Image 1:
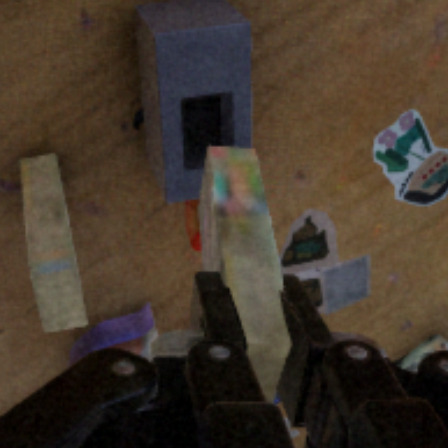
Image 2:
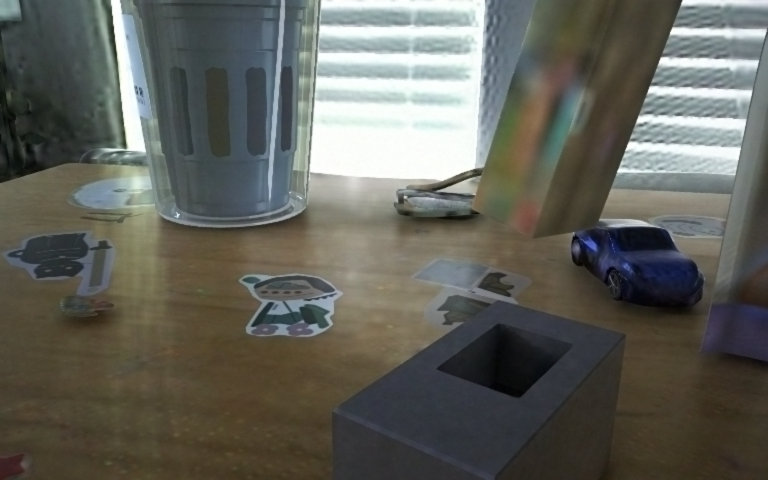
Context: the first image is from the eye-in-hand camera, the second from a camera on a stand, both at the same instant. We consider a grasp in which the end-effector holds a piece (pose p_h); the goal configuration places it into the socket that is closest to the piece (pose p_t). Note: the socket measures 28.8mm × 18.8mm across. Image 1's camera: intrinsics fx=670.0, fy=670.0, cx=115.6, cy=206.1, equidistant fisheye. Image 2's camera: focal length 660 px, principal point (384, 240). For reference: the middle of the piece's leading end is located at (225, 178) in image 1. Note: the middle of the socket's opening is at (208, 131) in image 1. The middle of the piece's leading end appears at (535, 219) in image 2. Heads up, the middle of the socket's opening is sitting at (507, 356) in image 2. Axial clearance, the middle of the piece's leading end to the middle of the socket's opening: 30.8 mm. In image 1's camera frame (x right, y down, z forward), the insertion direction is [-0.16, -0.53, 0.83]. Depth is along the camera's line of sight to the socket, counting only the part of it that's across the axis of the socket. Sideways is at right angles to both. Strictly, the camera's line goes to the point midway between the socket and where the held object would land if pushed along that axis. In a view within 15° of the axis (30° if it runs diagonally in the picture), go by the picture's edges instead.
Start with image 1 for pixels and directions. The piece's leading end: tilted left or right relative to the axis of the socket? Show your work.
Leading end at (225, 178)
50 mm back along its center line: (243, 296)
If it were straight, that would be at (283, 277)
The difference has a component of 44.1 px left
At about 3.9 px/mm, that's 44.1 / 3.9 = 11.3 mm
Its tail end leans asin(11.3 / 50) = 13° that way, so its leading end points right
So: right
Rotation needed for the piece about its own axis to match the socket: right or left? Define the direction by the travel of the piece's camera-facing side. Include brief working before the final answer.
Across its leading end, its midline runs from (202, 177) to (249, 180)
Matched to the socket, that would run from (202, 180) to (249, 177)
So it's rolled about 8° right
So: left
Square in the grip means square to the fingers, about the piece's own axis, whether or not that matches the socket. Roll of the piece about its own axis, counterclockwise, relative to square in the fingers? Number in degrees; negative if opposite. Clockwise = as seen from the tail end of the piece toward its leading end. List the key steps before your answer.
Across its leading end, its midline runs from (202, 177) to (249, 180)
Square in the fingers, that would run from (202, 177) to (249, 180)
So it's rolled about 0°
So: 0
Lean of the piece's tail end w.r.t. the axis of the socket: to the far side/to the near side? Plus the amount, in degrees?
0°
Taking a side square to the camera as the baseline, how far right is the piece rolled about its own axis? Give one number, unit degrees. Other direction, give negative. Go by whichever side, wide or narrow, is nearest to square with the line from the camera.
15
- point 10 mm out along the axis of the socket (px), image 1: (216, 144)
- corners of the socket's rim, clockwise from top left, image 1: (180, 98), (233, 91), (234, 163), (184, 171)
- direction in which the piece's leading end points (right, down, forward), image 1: [0.03, -0.64, 0.77]
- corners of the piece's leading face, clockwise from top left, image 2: (469, 209), (535, 203), (596, 229), (534, 240)
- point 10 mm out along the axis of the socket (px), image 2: (511, 313)
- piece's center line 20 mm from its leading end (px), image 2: (568, 121)
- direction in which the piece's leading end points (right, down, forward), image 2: [-0.24, 0.91, 0.33]
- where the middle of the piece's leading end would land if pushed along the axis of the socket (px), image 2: (523, 359)
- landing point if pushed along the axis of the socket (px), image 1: (199, 135)
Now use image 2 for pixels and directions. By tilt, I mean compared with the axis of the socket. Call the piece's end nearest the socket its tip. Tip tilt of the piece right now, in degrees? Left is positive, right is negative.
+13°
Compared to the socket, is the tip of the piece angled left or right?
Left.
